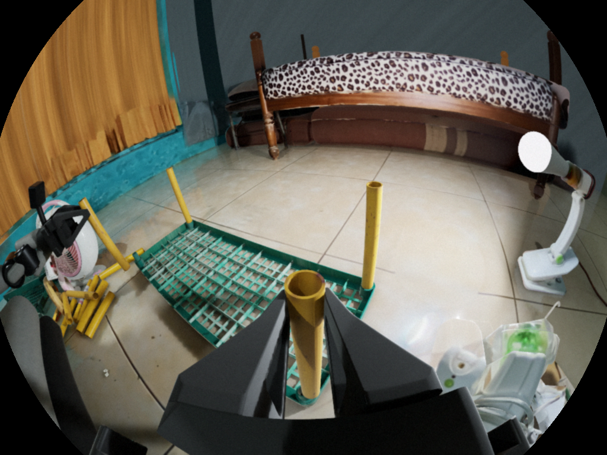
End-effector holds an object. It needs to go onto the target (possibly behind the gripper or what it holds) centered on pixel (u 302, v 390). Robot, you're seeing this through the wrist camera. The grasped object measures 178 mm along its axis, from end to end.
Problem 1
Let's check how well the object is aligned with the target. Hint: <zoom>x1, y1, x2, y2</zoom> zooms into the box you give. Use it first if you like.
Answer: <zoom>280, 350, 380, 450</zoom>
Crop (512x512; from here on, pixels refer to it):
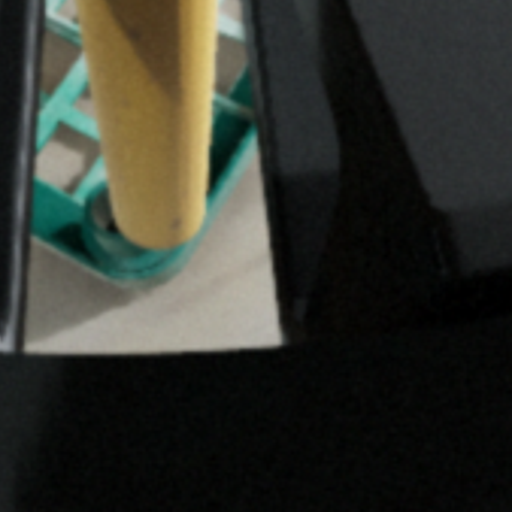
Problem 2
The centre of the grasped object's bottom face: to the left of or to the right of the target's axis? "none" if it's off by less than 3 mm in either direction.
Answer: Right
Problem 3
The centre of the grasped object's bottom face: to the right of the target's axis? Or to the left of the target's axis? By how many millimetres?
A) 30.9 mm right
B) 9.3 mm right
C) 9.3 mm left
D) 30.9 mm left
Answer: B
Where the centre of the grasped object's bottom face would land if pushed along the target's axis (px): (160, 213)
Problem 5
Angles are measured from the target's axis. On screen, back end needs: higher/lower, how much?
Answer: Lower, 3°
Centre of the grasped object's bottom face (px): (159, 209)
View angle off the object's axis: 16 degrees
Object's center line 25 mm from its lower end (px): (157, 177)
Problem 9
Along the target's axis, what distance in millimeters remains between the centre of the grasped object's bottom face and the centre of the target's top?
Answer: Can't tell exactly from nearly end-on: about 0 to 10 mm. A look from the side would settle it.
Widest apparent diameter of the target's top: 71 px
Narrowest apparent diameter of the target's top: 62 px
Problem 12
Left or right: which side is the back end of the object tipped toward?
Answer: Right
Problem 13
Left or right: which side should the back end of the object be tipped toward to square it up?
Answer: Left
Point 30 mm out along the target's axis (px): (99, 177)
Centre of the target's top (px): (118, 208)
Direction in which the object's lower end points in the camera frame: [0.04, 0.86, 0.51]
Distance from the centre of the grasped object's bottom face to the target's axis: 9.5 mm
